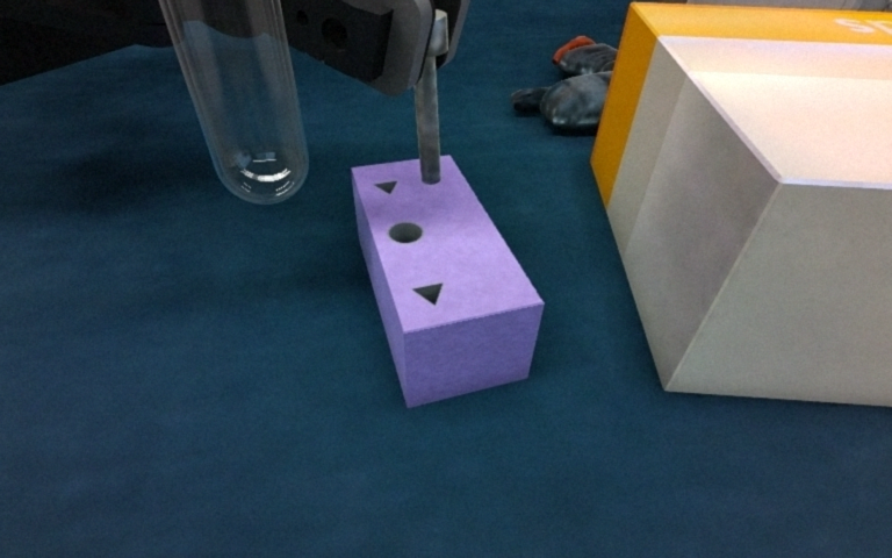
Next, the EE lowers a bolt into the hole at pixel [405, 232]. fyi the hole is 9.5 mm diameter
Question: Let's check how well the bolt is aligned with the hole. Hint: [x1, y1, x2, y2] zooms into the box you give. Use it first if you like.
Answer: [270, 50, 530, 310]
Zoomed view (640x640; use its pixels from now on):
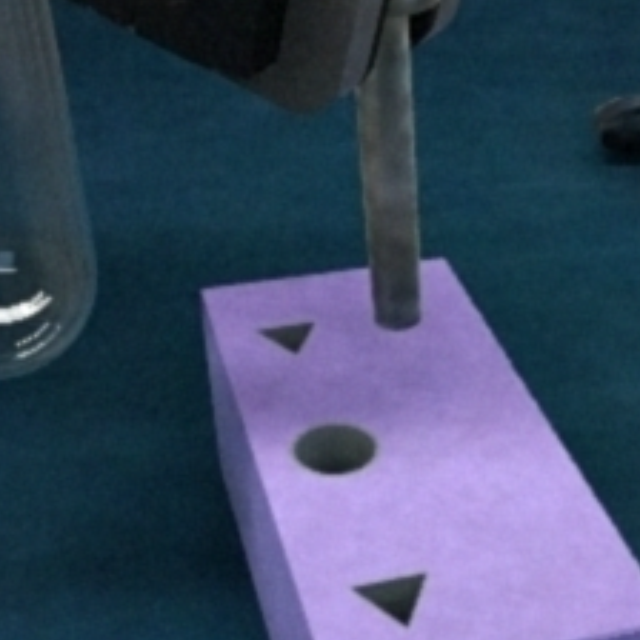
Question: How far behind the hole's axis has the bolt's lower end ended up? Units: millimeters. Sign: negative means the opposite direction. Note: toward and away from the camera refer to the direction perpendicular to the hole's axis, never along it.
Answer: 6
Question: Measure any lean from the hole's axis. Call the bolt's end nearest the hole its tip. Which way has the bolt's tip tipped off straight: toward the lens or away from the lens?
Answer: Toward the lens, by 2°.
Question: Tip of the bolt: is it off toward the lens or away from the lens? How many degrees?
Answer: Toward the lens, 2°
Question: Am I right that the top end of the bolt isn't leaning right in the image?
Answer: Yes
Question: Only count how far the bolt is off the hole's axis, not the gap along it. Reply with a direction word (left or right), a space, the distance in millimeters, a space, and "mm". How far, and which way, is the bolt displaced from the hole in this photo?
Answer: right 8 mm
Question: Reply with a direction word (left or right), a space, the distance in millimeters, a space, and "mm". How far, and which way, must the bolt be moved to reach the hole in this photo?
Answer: left 8 mm
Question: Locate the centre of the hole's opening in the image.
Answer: (335, 449)
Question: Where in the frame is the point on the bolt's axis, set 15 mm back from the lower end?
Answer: (390, 194)
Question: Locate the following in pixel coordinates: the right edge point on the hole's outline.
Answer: (376, 448)
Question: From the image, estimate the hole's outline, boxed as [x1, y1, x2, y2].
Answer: [294, 425, 375, 474]
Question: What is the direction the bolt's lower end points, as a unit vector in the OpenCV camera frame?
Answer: [0.04, 0.76, 0.65]
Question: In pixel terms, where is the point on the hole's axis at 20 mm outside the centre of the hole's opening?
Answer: (329, 298)
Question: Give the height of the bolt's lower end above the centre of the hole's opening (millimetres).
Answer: 14
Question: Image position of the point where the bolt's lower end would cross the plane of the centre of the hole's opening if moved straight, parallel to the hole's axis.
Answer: (397, 420)
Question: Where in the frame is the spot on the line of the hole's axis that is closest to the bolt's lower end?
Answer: (331, 347)
